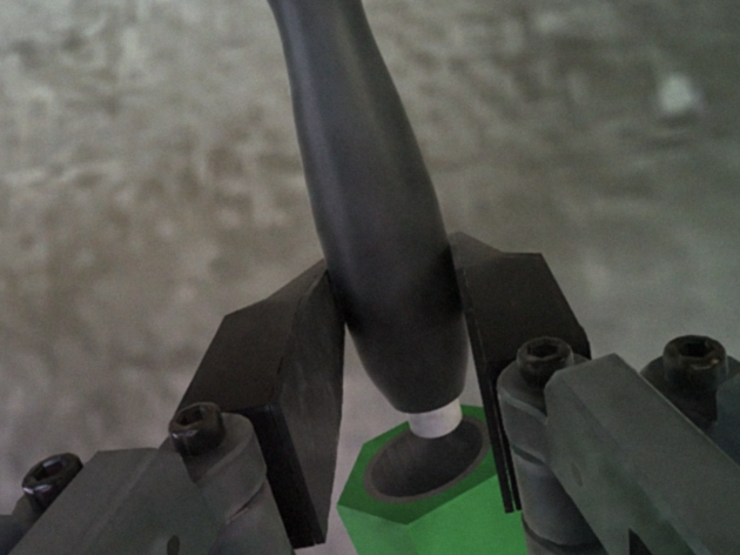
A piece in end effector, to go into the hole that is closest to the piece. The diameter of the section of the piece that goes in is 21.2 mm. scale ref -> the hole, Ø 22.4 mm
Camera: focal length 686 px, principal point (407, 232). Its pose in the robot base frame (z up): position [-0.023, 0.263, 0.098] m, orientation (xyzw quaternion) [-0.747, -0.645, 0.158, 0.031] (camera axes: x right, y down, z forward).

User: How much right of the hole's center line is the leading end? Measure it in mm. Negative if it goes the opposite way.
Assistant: 4
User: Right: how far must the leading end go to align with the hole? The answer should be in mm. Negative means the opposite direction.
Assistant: -4
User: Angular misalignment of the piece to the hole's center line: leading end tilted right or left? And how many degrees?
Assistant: left, 6°
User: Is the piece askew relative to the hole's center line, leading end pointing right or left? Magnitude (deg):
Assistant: left, 6°
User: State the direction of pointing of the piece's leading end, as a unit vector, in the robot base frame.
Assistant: [0.81, 0.04, -0.58]
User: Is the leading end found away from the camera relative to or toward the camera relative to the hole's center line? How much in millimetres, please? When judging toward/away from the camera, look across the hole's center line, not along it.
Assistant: away, 4 mm
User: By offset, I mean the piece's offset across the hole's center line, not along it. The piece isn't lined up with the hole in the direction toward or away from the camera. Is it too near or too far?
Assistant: Too far
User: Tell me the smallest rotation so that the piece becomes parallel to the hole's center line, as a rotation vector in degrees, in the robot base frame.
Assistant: [4, -4, 6]
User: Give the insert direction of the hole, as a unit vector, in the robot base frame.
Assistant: [0.84, 0.17, -0.51]
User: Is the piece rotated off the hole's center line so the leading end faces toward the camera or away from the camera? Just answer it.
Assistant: away
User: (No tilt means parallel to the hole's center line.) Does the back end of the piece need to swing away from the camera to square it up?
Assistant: Yes
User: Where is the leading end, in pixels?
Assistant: (436, 422)
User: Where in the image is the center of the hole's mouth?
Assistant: (426, 455)
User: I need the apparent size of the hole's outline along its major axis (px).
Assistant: 121 px
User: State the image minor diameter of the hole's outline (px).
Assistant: 63 px
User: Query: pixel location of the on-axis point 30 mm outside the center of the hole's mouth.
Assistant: (365, 315)
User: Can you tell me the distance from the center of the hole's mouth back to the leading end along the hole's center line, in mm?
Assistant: 3 mm
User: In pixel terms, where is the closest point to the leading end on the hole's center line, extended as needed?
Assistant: (420, 442)
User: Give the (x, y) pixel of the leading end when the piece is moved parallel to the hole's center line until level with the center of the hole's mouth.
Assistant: (442, 435)
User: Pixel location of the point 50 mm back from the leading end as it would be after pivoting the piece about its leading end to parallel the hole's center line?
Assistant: (336, 184)
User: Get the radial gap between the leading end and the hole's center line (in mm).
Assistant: 6 mm
